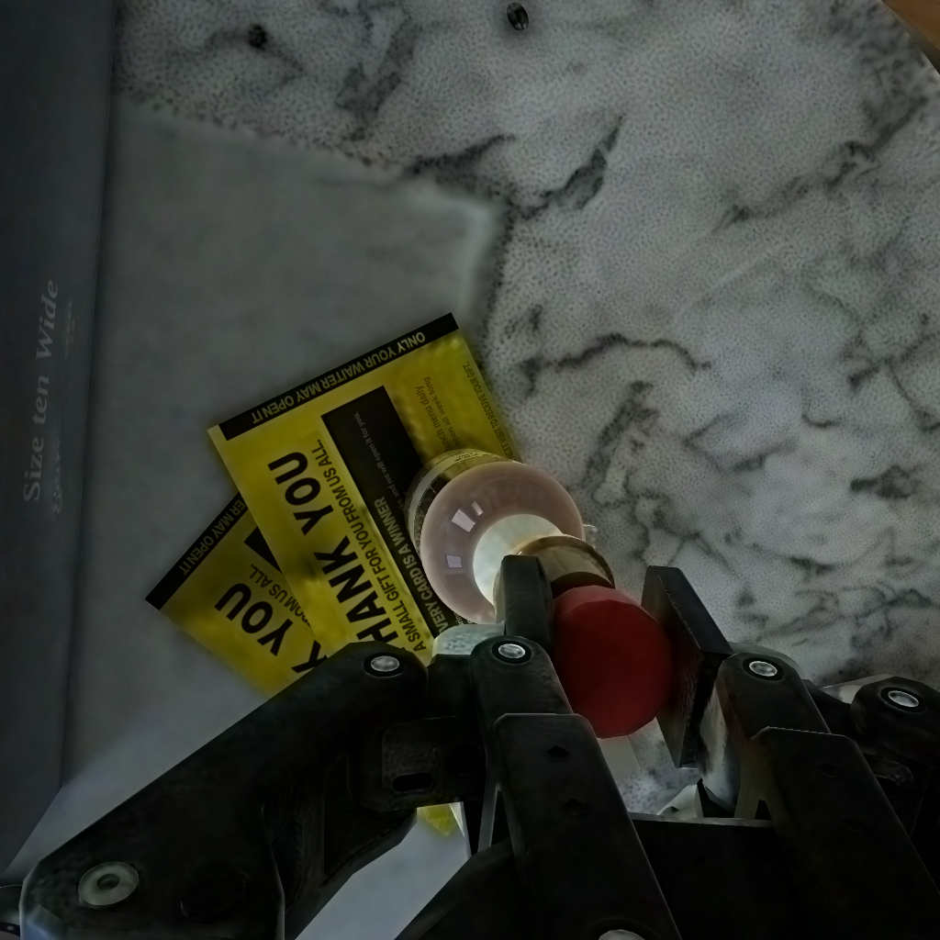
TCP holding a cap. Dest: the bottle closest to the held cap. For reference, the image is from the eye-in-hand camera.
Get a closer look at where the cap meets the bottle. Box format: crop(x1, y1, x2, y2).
crop(480, 470, 750, 740)
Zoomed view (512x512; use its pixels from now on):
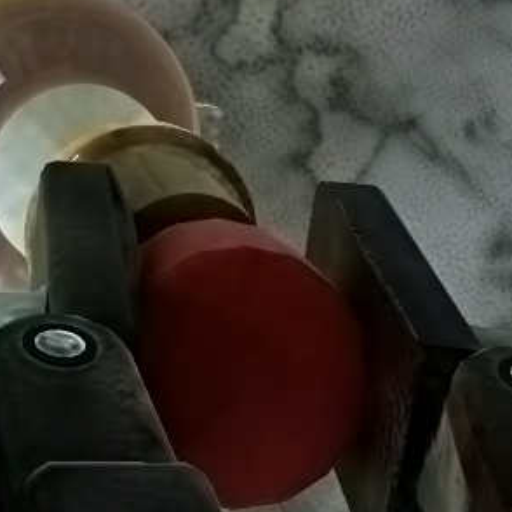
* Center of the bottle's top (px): x=187, y=280
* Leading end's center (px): x=211, y=336
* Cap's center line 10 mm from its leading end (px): x=230, y=365
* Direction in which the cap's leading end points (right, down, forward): [-0.03, -0.06, 1.00]
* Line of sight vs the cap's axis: 18.3°
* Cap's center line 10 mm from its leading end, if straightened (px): x=241, y=366
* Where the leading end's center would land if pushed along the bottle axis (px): x=197, y=322
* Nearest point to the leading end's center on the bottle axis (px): x=201, y=293
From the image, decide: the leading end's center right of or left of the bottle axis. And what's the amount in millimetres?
Right, 1.1 mm
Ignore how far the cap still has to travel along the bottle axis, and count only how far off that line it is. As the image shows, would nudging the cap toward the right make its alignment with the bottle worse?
Yes
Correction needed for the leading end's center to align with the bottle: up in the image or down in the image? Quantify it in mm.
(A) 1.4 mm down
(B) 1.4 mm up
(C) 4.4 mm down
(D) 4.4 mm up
D
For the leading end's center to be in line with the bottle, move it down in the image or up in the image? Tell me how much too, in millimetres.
Up, 4.4 mm
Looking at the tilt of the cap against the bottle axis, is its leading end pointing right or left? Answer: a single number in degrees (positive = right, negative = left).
5.9
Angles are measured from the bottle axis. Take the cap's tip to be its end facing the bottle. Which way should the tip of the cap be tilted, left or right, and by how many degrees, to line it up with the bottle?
Left, 5.9 degrees
